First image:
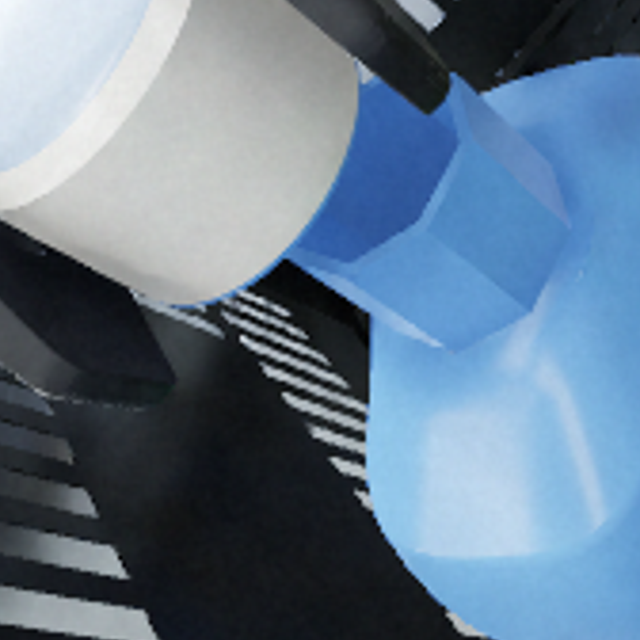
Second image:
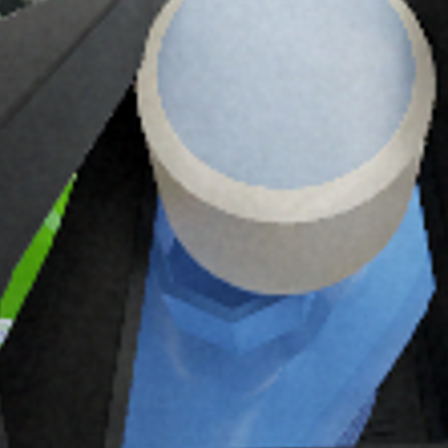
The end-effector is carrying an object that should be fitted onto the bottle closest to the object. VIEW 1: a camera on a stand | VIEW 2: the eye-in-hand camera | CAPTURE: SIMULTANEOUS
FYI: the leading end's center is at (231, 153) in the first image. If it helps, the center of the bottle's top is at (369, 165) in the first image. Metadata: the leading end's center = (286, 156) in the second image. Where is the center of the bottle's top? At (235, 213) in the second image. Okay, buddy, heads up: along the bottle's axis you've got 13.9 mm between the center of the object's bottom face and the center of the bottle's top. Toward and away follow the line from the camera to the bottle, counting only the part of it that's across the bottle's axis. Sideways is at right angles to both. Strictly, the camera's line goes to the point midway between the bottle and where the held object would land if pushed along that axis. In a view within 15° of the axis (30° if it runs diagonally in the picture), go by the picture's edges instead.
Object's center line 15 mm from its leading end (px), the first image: (109, 71)
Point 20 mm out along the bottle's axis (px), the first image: (225, 54)
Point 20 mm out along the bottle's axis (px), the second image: (226, 153)
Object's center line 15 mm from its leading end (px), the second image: (286, 92)
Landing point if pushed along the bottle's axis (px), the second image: (287, 197)
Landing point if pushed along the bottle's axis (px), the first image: (331, 225)

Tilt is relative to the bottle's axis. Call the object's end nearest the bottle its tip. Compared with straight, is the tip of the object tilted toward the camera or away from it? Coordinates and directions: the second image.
The tip is tilted 4° toward the camera.

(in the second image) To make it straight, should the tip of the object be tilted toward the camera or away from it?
The tip should be tilted 4° away from the camera.

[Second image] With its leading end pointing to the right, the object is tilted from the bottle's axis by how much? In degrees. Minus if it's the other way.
-1

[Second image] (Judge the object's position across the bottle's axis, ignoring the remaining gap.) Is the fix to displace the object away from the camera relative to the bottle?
No

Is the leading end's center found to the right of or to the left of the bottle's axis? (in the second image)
Right
